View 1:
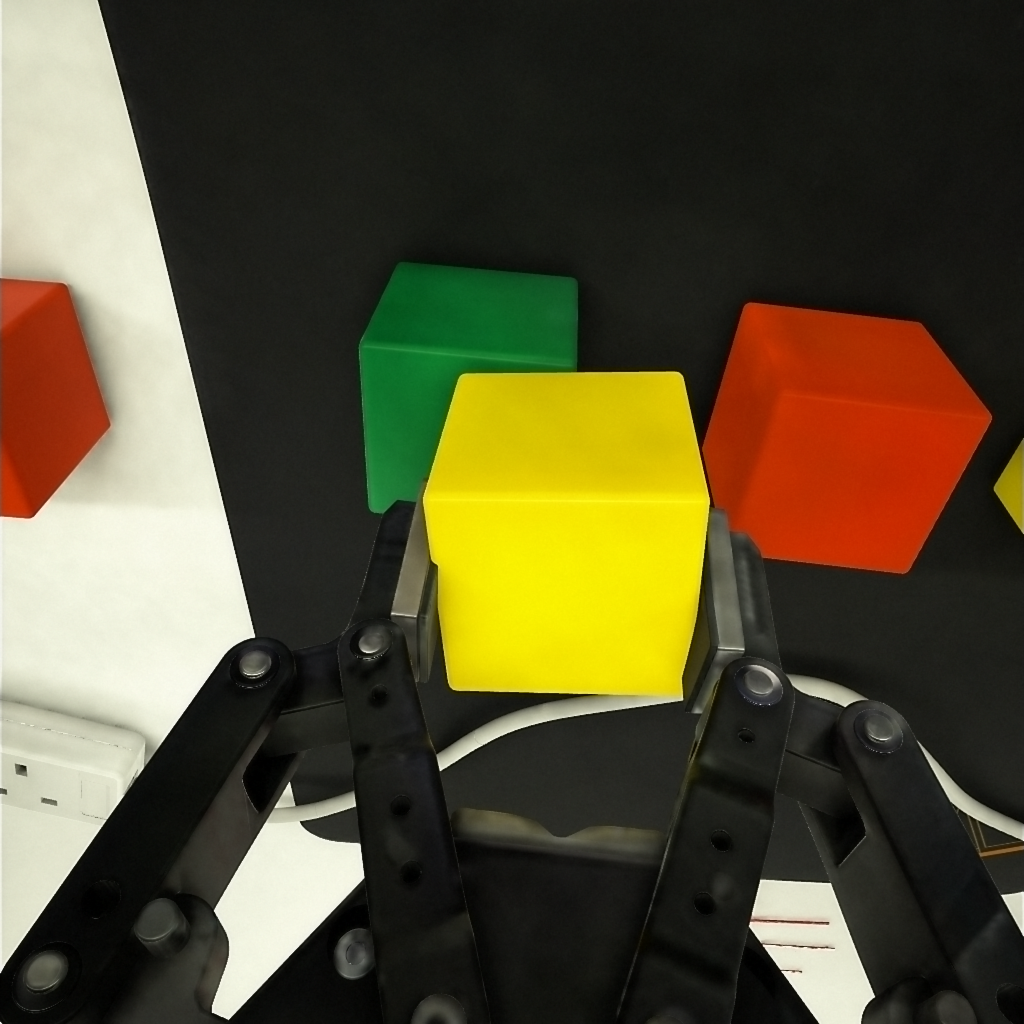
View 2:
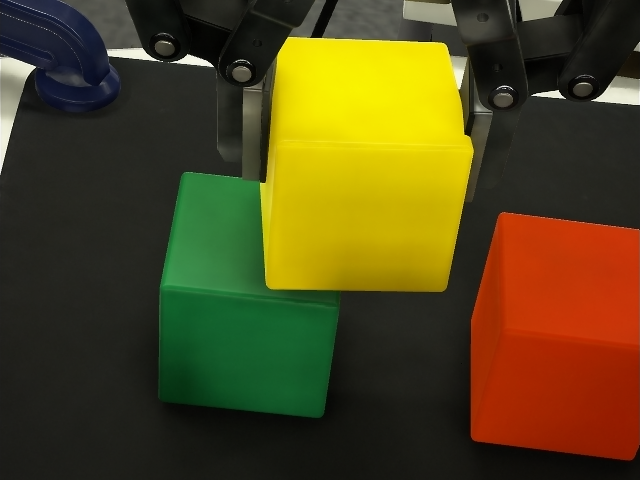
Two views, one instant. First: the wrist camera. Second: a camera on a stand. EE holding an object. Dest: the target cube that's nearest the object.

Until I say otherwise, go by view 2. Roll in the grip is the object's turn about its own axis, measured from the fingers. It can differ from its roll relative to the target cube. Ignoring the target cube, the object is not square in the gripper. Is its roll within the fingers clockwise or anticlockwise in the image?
Anticlockwise

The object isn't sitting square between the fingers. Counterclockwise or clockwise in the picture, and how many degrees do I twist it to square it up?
Clockwise, 7°

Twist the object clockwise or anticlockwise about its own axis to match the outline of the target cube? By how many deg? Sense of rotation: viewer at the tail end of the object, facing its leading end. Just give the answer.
clockwise, 7 deg

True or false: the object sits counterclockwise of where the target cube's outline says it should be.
True.

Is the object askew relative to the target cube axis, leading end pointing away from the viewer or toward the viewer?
toward

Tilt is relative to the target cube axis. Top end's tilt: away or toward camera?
away

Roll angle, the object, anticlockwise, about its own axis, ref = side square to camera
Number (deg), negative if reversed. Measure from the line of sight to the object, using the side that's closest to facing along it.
10

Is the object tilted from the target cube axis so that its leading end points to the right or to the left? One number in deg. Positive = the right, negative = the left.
1

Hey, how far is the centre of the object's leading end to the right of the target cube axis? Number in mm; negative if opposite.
25.9

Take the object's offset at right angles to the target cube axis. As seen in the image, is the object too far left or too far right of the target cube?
Too far right
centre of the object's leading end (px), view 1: (570, 465)
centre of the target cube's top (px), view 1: (464, 445)
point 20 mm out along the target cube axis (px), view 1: (454, 495)
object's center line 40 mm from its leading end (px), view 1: (567, 572)
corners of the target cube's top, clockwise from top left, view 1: (356, 342), (578, 362), (555, 532), (367, 515)
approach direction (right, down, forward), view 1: [0.07, -0.62, 0.78]
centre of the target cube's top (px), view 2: (257, 235)
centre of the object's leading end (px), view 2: (349, 233)
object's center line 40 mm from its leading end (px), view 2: (363, 119)
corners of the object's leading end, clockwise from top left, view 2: (259, 176), (423, 180), (446, 294), (265, 292)
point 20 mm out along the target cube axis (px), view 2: (261, 183)
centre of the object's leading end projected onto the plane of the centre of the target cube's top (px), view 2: (347, 244)
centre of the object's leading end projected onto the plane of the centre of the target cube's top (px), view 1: (570, 454)

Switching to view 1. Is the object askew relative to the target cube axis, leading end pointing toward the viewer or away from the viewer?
away
